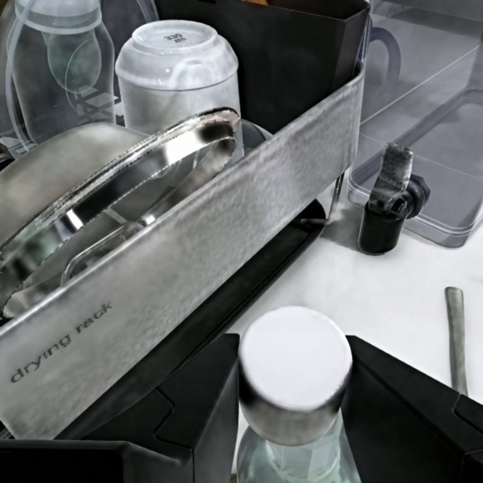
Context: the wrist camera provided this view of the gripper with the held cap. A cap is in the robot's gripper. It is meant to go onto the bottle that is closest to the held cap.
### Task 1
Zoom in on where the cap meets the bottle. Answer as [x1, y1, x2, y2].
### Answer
[180, 273, 390, 483]
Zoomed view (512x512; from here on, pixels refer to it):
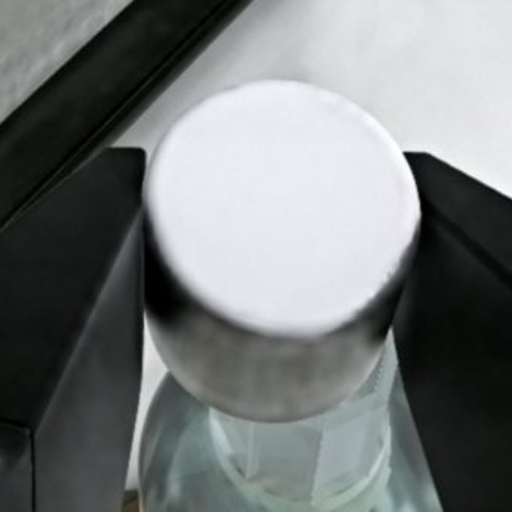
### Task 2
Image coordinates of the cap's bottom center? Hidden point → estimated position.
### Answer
(265, 297)
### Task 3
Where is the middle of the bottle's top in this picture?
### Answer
(312, 340)
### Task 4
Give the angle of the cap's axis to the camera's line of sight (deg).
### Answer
22
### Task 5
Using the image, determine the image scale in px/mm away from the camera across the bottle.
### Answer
9.4
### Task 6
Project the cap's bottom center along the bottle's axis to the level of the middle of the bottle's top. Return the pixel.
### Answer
(261, 339)
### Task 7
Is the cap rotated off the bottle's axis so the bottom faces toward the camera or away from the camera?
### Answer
Away
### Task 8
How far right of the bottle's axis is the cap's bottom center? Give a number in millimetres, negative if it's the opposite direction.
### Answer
-5
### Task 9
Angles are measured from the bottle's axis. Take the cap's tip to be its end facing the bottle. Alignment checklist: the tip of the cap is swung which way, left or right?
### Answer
left
